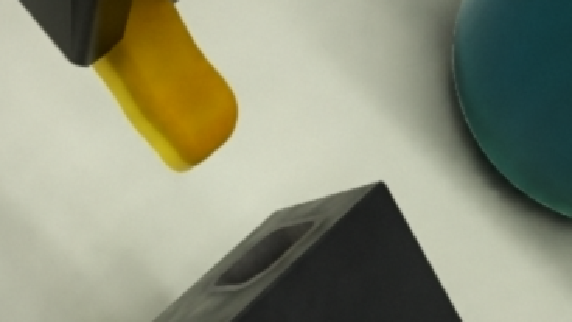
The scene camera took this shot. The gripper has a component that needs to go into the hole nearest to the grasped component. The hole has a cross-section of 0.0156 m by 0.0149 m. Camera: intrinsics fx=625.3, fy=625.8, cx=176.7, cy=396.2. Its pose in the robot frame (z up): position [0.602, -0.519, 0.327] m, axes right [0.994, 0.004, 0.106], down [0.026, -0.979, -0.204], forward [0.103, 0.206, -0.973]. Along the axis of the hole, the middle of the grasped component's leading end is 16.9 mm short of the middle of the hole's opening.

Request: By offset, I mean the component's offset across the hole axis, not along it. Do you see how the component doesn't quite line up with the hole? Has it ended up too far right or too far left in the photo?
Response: It's ended up too far right.
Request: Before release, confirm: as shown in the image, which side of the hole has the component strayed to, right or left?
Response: Right
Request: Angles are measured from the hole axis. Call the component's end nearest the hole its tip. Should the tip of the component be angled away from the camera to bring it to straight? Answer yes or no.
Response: no
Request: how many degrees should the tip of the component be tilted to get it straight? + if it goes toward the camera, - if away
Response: +2°
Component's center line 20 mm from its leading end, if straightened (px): [128, 34]
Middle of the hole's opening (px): [262, 254]
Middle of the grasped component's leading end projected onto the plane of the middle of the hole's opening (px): [269, 247]
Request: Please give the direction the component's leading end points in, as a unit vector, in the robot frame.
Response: [0.62, -0.64, -0.46]
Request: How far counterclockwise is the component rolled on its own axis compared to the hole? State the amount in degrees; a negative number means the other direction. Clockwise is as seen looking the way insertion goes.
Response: -9
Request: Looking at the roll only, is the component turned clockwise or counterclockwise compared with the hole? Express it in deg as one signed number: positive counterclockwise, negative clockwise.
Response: -9
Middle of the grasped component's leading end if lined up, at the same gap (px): [202, 163]
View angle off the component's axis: 83 degrees
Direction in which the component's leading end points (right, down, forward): [0.56, 0.74, 0.38]
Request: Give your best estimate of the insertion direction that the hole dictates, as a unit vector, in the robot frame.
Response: [0.64, -0.64, -0.42]
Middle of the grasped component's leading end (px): [209, 157]
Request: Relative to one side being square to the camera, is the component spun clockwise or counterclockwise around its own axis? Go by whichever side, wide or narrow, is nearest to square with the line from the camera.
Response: Counterclockwise
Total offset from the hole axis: 2 mm
